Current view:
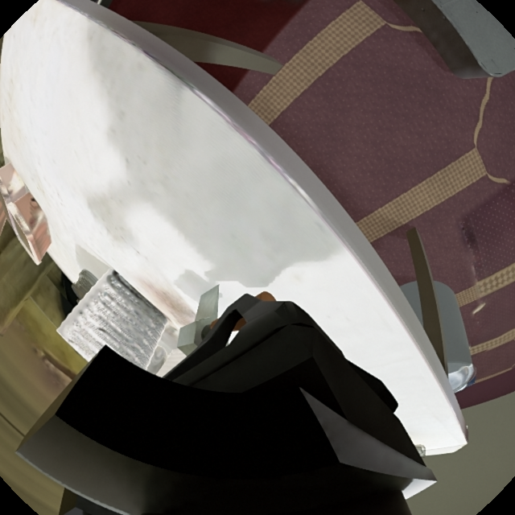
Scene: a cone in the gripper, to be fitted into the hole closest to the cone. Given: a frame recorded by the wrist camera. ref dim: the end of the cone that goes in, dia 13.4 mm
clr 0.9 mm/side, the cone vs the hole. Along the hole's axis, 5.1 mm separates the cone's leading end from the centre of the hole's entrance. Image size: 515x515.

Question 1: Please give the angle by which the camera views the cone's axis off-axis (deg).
46.2°

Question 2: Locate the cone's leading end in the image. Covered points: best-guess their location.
[214, 327]

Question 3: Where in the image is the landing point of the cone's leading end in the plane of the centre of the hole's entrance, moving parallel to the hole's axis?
[210, 329]

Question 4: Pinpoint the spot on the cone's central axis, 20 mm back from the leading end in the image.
[240, 318]

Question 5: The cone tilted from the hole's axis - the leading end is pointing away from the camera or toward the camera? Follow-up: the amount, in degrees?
toward, 15.4°

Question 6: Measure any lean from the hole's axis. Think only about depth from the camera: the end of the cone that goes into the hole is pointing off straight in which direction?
Toward the camera

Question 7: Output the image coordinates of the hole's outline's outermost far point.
[223, 333]

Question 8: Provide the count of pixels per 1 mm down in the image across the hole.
1.7

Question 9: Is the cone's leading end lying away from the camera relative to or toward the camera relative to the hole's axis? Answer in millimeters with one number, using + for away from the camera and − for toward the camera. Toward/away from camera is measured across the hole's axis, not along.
-0.2

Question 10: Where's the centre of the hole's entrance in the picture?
[212, 336]

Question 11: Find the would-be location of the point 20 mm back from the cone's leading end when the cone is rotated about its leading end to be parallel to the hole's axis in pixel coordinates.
[233, 321]

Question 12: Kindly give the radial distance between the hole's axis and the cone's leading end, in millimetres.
4.5 mm
